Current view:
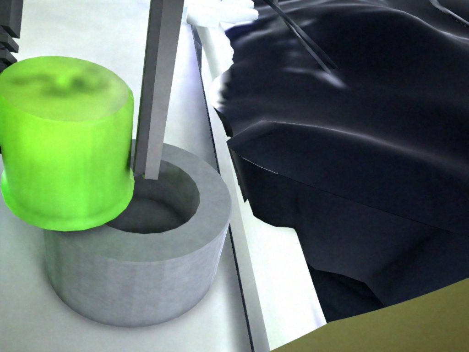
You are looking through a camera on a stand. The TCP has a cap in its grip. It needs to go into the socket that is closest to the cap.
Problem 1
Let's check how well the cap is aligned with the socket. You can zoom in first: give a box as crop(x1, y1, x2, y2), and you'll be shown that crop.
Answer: crop(10, 10, 290, 290)
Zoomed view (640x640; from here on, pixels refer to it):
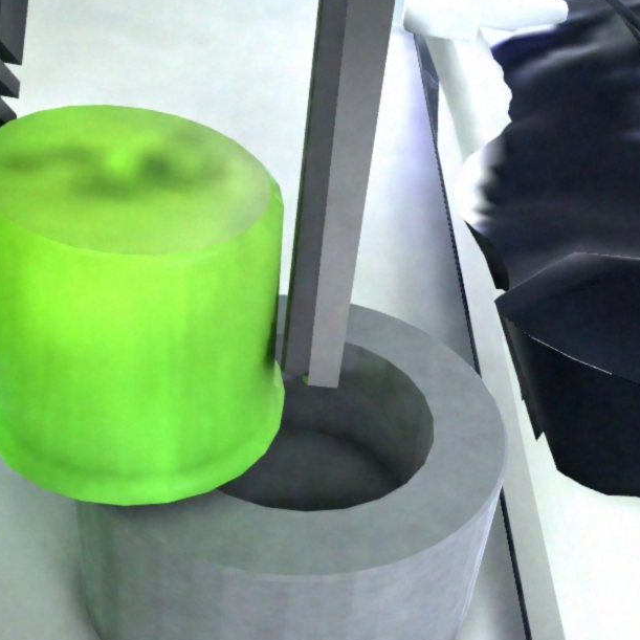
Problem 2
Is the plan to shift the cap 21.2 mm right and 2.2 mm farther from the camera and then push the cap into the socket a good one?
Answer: Not yet. Swing the cap's rear end 2° left and 4° farther from the camera, pivoting on its bottom. Then make that move, and guide it straight in.
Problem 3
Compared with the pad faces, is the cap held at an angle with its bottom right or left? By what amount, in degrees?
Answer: 0°
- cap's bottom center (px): (138, 400)
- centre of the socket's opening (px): (301, 413)
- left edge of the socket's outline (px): (157, 409)
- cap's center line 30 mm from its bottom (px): (142, 208)
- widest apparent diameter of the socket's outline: 277 px
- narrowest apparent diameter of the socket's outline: 177 px
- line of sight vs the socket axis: 49°
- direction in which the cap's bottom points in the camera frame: [-0.25, 0.73, 0.64]
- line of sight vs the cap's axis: 46°
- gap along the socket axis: 3.5 mm
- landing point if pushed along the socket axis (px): (139, 420)
